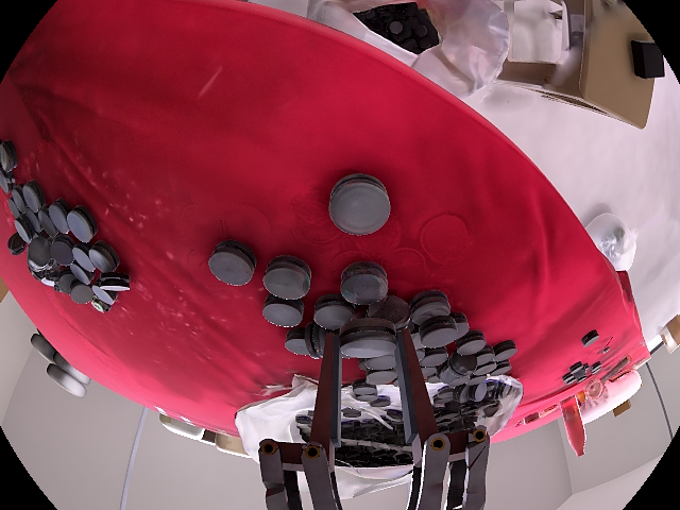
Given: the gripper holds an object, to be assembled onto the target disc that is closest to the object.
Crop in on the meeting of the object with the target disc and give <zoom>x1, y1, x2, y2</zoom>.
<zoom>290, 240, 430, 380</zoom>
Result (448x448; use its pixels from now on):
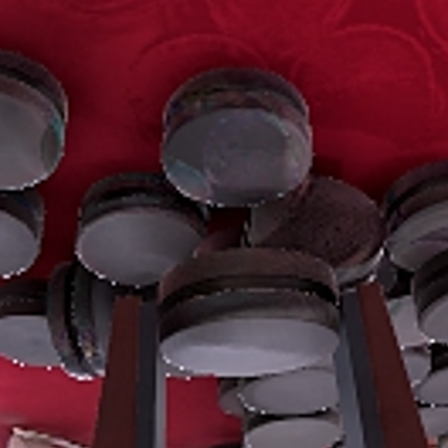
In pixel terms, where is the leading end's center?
x=247, y=285
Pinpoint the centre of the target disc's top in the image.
x=237, y=161
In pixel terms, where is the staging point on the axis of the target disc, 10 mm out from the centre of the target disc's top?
x=239, y=196
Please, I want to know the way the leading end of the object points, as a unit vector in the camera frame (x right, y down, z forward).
[0.00, -0.77, 0.64]
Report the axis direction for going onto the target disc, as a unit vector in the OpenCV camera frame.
[0.03, -0.66, 0.75]
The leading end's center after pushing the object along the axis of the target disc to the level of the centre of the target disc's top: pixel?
x=239, y=145
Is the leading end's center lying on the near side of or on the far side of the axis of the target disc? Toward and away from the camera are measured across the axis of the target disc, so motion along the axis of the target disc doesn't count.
Near side
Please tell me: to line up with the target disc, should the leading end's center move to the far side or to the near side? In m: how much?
Far side, 0.0050 m
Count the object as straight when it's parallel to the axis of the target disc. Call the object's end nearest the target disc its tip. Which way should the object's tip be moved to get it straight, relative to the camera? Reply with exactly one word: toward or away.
away
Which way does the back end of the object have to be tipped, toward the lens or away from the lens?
Toward the lens
